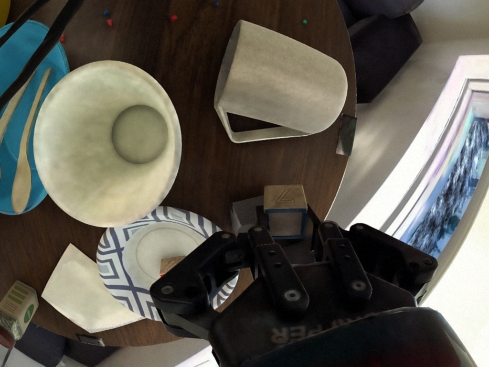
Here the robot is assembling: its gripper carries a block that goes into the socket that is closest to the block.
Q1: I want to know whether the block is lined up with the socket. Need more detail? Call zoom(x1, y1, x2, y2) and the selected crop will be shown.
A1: zoom(240, 180, 340, 280)
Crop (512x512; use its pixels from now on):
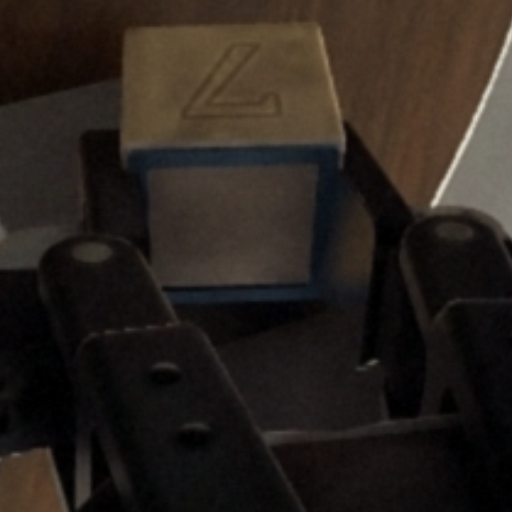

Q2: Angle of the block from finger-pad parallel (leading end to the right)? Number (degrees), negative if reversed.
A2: 3

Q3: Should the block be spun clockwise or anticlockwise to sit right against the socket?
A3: anticlockwise

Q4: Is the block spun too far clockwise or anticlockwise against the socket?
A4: clockwise

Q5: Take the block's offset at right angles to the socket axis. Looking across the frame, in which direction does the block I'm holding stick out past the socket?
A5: To the right.

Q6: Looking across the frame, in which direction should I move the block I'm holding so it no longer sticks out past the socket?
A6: To the left.

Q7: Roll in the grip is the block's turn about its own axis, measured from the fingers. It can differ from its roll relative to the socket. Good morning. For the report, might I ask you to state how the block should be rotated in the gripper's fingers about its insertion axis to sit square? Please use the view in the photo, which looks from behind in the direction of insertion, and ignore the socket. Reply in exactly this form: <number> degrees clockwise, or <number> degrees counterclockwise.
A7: 6 degrees counterclockwise

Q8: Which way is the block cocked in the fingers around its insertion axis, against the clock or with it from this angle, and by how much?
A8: With the clock, 6°

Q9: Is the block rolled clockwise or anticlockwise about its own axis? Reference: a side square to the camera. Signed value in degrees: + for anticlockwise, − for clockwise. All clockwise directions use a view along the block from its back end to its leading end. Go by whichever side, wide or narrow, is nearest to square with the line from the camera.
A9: 5

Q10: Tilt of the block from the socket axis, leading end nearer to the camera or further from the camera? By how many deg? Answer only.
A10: Nearer, 1 degree

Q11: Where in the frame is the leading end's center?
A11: (224, 237)

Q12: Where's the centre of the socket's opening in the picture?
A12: (203, 267)

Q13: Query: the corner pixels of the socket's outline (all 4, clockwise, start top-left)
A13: (75, 228), (252, 179), (339, 306), (143, 369)

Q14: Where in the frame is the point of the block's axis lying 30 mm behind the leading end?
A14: (230, 80)

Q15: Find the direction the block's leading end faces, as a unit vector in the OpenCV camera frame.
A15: [0.08, 0.85, 0.52]

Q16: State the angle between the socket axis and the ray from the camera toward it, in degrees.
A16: 44 degrees

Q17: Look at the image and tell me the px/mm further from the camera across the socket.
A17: 4.4

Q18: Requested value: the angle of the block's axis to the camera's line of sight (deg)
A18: 47 degrees

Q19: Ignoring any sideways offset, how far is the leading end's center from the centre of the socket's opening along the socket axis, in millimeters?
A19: 7.1 mm

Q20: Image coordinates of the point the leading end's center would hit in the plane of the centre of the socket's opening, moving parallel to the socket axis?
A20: (223, 268)

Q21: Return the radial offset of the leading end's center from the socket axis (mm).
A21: 3.3 mm
